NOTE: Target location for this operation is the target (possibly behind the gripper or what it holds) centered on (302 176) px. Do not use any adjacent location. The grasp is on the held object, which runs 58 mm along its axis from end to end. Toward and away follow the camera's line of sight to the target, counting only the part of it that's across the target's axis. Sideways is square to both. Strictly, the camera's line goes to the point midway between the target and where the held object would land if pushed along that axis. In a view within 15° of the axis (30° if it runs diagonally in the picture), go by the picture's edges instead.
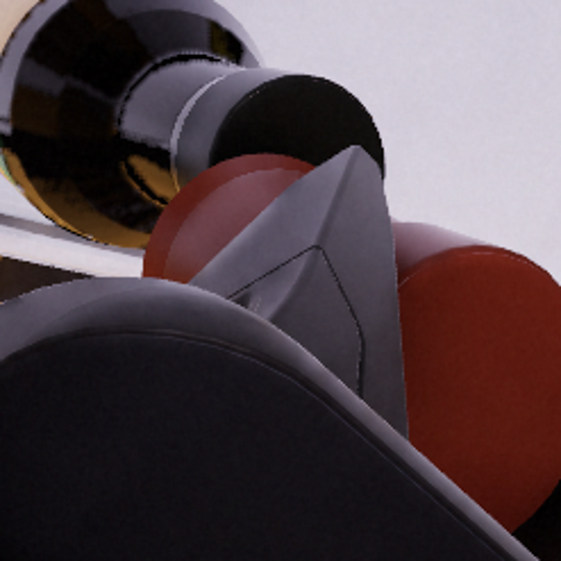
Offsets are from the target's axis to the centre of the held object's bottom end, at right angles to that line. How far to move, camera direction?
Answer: 1.6 mm away from the camera.

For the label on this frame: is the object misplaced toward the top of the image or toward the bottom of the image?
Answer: Bottom

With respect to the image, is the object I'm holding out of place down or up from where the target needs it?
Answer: down

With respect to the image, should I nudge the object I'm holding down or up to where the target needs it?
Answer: up

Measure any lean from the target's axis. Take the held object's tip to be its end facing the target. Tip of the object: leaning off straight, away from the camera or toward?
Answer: Away
